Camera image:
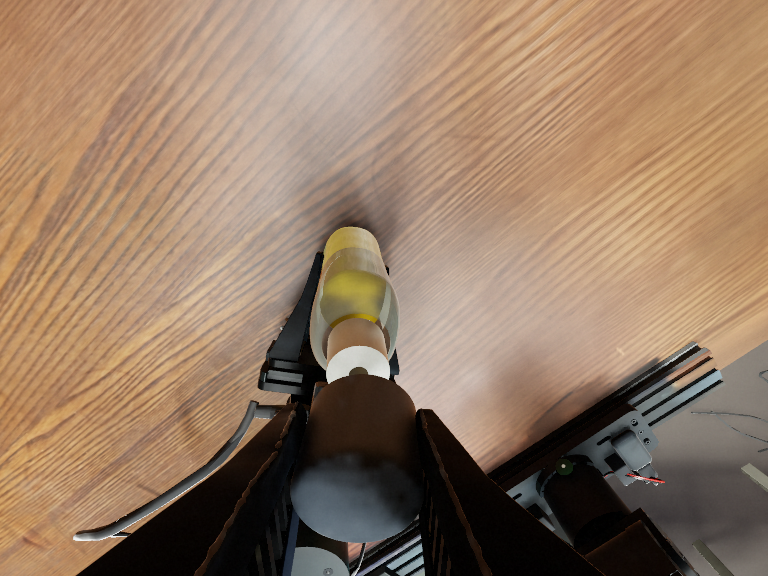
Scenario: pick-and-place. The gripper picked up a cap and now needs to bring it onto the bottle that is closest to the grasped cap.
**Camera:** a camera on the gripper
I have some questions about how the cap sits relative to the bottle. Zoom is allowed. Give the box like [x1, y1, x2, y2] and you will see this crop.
[140, 216, 500, 576]
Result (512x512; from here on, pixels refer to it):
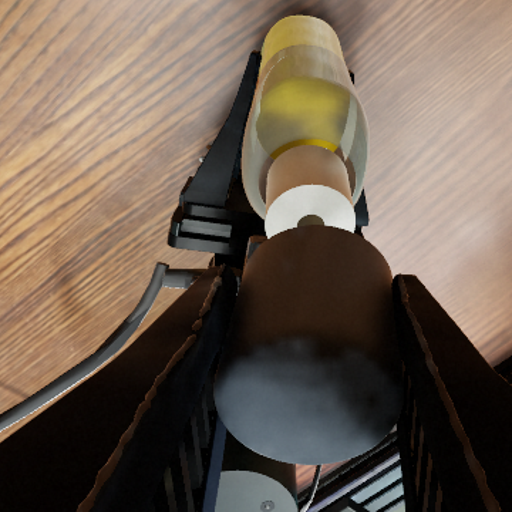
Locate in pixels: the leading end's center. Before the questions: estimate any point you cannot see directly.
(318, 288)
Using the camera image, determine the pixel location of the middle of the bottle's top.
(310, 226)
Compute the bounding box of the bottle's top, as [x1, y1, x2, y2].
[265, 186, 355, 263]
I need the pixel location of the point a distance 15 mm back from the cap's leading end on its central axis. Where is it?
(313, 347)
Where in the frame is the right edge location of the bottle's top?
(356, 221)
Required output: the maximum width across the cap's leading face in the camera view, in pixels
151
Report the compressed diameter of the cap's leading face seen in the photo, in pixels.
120
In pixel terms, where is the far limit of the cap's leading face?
(321, 345)
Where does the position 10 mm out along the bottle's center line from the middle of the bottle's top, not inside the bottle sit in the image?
(312, 248)
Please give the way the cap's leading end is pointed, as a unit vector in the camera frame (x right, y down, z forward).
[0.00, -0.36, 0.93]
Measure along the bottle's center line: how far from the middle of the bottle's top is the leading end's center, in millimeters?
35.1 mm
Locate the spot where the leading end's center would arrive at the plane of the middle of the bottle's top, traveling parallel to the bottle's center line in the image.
(311, 198)
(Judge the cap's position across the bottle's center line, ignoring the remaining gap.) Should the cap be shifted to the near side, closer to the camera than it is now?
No
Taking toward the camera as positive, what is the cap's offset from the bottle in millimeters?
9.1 mm
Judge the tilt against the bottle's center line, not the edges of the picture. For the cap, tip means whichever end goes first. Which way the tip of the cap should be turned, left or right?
It should be turned to the left.
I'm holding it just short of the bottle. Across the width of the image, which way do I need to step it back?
To the left.
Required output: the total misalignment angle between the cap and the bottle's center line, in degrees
6
